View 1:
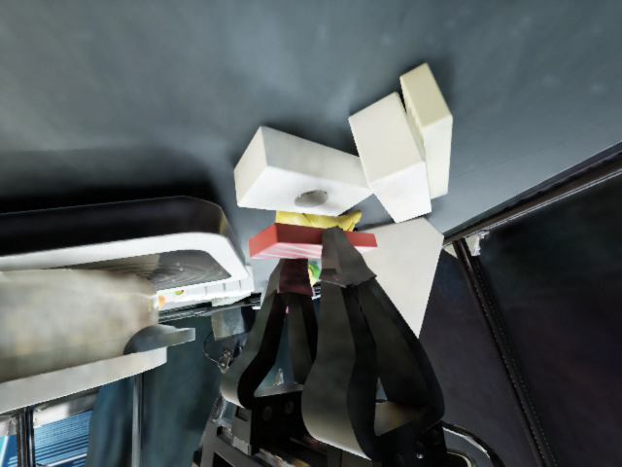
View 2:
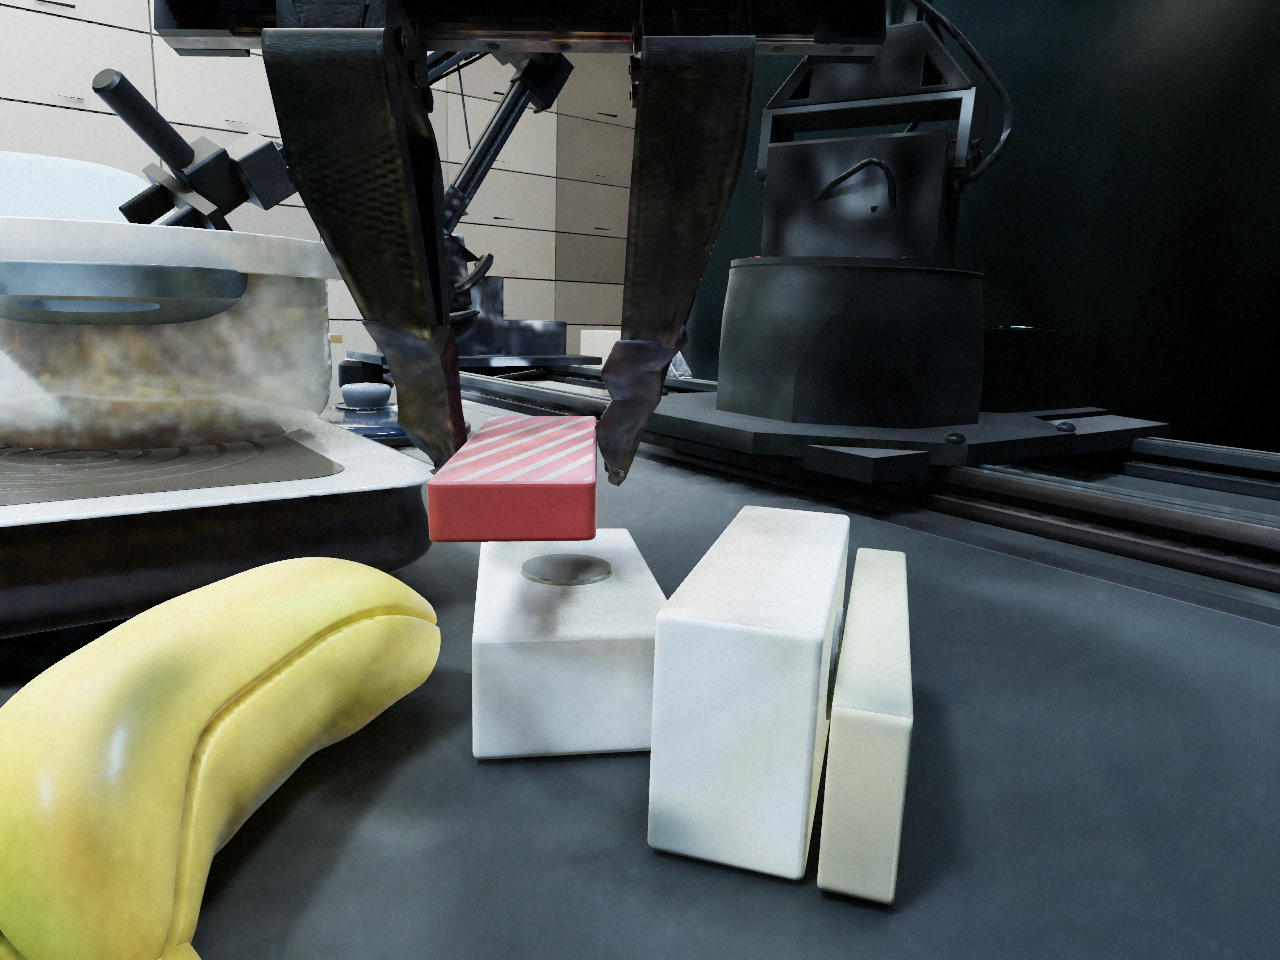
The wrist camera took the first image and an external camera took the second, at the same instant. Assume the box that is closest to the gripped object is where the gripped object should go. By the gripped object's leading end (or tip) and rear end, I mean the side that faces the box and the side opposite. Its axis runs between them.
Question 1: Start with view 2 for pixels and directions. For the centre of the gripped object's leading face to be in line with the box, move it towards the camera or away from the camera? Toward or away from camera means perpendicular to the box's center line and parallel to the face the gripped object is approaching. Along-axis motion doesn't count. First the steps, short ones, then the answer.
View 2: leading end at x=531, y=488, box at x=567, y=566
View 1: leading end at x=319, y=236, box at x=312, y=200
Let g be the gap along the axis, d the offset away from view 2's camera, and s the offset to the right in view 2
s ≈ -7.2 mm
In view 2 it looks 14.9 mm out along the axis: 0.95 g + 0.3 d + 0.01 s = 14.9
In view 1 it looks -0.4 mm across the axis (right is positive): -0.72 d + 0.7 s = -0.4
Solving: g = 17.8 mm, d = -6.4 mm
Final answer: away
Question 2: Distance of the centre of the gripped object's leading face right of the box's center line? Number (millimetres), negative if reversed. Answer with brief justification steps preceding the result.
Leading end at x=531, y=488, box at x=567, y=566
Gap along the axis ≈ 17.7 mm
Pushed straight on, it lands at x=531, y=576
Its miss has a component of 36.1 px left
Scale that way ≈ 5.0 px/mm
Offset = 36.1 / 5.0 = 7.2 mm
Final answer: -7.2
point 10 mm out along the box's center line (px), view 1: x=315, y=217
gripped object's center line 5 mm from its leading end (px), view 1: x=320, y=245
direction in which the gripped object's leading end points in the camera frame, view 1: [-0.17, -0.94, 0.28]
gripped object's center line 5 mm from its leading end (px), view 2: x=531, y=463
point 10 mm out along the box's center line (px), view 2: x=568, y=519
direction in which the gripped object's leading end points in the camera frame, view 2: [0.00, 0.98, 0.20]
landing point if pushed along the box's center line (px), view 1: x=313, y=207
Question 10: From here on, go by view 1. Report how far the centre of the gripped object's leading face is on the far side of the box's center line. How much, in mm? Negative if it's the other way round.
+9.8
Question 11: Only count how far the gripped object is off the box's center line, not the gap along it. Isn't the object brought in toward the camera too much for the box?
No
